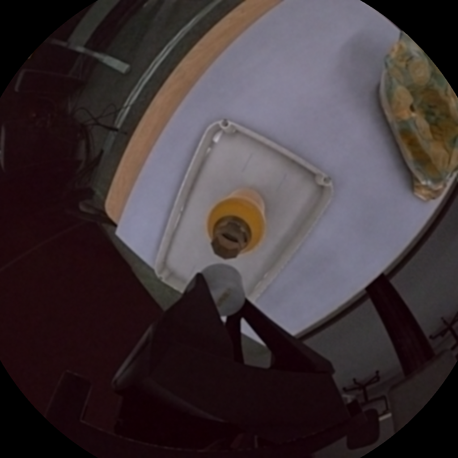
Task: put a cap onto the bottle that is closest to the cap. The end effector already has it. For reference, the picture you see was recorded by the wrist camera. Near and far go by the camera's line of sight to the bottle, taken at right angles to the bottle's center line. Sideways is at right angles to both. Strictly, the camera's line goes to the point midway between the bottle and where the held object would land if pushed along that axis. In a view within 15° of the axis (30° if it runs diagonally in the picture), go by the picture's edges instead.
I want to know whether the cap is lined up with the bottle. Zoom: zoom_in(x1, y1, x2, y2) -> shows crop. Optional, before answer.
zoom_in(160, 220, 280, 340)
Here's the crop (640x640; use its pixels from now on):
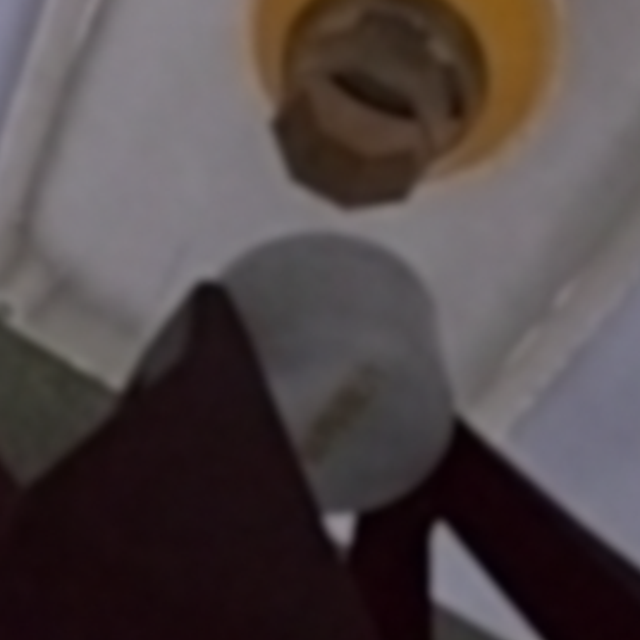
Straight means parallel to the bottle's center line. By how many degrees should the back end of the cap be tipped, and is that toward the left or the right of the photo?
15°, toward the left.
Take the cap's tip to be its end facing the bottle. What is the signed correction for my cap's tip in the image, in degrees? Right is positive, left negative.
15°
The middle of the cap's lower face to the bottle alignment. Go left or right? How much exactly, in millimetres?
6.7 mm left
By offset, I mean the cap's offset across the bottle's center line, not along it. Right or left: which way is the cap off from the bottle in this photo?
It's off to the right.
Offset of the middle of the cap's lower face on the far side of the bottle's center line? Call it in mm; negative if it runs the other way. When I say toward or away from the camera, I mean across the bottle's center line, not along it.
11.0
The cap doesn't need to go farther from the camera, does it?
No, it doesn't.
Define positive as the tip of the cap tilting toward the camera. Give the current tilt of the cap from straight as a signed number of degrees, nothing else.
-8
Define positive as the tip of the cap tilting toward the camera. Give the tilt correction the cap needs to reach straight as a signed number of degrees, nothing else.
8
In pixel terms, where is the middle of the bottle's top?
(351, 139)
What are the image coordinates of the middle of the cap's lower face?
(317, 333)
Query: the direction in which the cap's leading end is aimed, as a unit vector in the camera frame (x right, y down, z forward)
[-0.08, -0.34, 0.94]
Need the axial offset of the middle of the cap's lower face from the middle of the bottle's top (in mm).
30.5
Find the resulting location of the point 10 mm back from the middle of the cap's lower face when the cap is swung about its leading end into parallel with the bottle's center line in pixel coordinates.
(297, 383)
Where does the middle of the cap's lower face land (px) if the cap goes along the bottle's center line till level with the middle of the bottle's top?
(366, 213)
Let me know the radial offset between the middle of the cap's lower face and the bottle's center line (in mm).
12.9
